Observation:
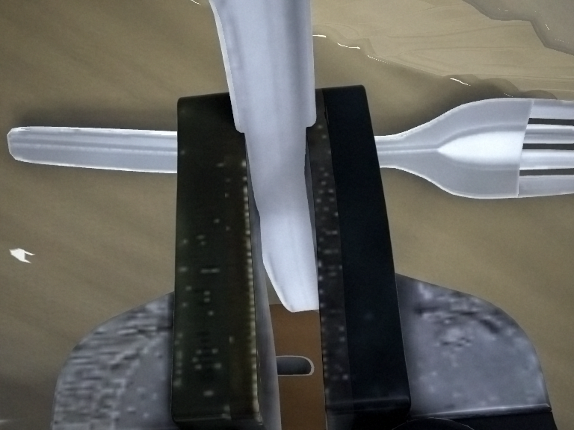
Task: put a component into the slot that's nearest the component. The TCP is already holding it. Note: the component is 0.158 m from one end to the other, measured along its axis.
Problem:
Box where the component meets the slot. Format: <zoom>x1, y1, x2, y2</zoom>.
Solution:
<zoom>140, 80, 450, 390</zoom>
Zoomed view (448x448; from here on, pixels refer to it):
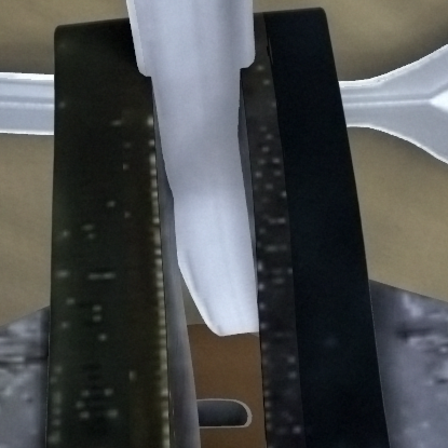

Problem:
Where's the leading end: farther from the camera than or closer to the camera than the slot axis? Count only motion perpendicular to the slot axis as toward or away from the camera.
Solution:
farther

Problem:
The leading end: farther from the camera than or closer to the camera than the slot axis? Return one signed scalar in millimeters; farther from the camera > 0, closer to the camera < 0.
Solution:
2.9

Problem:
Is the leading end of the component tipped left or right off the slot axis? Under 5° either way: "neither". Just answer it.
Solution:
right

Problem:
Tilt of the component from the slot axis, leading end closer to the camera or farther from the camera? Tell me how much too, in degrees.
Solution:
farther, 20°

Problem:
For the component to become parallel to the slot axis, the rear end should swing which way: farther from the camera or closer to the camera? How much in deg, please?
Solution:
farther, 20°

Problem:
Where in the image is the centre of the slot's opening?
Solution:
(210, 413)

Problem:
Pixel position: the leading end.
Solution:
(241, 329)

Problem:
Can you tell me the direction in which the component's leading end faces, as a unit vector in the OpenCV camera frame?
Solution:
[0.10, 0.43, 0.90]

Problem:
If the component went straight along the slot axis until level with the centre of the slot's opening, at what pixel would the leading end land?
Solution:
(225, 400)

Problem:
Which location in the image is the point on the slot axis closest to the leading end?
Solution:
(226, 342)
